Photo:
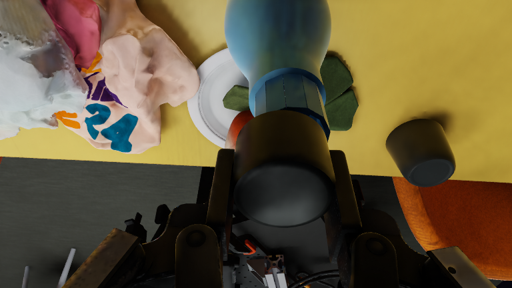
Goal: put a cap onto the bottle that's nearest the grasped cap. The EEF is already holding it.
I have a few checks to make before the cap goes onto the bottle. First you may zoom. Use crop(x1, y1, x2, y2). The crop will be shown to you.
crop(190, 60, 370, 240)
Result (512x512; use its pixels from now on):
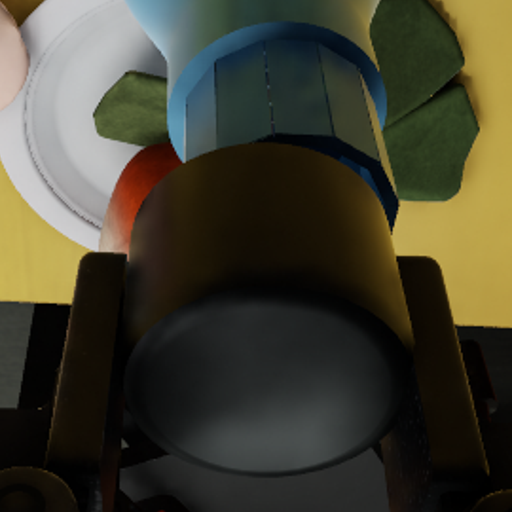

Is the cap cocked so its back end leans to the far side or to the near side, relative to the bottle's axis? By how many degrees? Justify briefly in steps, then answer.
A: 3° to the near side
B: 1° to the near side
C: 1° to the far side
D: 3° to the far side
If it were straight, the cap would be seen about 43° from end-on
It's seen about 40° from end-on
Its back end leans 43 - 40 = 3° to the near side, so its leading end points to the far side
So: A

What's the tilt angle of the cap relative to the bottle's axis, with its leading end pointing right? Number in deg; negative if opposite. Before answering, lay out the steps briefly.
Leading end at (258, 248)
20 mm back along its center line: (262, 347)
If it were straight, that would be at (266, 353)
The difference has a component of 3.8 px left
At about 7.75 px/mm, that's 3.8 / 7.75 = 0.5 mm
Its back end leans asin(0.5 / 20) = 1° that way, so its leading end points right
So: +1

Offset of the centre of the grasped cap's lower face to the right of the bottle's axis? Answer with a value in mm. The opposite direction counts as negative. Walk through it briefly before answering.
Leading end at (258, 248), bottle at (289, 220)
Gap along the axis ≈ 3.6 mm
Pushed straight on, it lands at (257, 232)
Its miss has a component of 32.7 px left
Scale that way ≈ 6.8 px/mm
Offset = 32.7 / 6.8 = 4.8 mm
So: -4.8

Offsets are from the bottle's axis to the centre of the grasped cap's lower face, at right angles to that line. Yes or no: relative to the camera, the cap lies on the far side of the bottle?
Yes

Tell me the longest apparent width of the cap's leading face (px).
259 px

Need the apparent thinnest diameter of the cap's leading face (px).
196 px

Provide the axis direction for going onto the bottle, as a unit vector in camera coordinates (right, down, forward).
[0.01, -0.67, 0.74]

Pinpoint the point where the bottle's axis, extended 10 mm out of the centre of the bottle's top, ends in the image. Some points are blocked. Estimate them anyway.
(294, 268)

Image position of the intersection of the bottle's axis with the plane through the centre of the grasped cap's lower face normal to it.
(291, 237)
